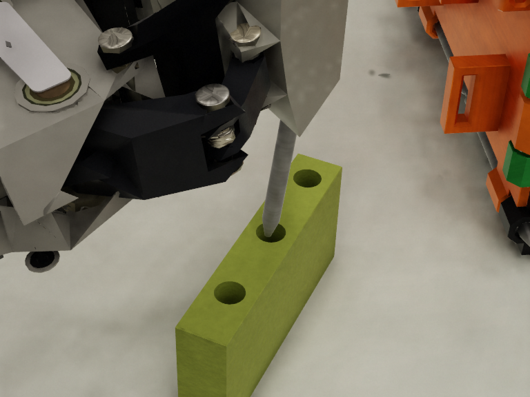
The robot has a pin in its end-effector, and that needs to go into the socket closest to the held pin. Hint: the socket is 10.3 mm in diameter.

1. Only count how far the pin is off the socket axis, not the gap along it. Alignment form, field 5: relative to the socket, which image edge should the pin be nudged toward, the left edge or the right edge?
Right edge

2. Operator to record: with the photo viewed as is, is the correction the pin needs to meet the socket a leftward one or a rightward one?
Rightward

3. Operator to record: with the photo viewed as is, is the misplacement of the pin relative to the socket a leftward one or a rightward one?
Leftward

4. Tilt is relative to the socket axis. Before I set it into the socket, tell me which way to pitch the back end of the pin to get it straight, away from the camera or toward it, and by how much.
Toward the camera by 6°

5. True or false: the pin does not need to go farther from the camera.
False

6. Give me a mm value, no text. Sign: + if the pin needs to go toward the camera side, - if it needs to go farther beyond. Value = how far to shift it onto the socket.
-7.9

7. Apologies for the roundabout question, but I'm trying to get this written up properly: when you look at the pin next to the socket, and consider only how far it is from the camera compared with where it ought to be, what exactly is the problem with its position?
It's too close to the camera

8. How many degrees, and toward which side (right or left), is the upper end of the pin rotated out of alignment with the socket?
7° to the right

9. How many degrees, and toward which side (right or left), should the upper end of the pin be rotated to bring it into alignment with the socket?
7° to the left
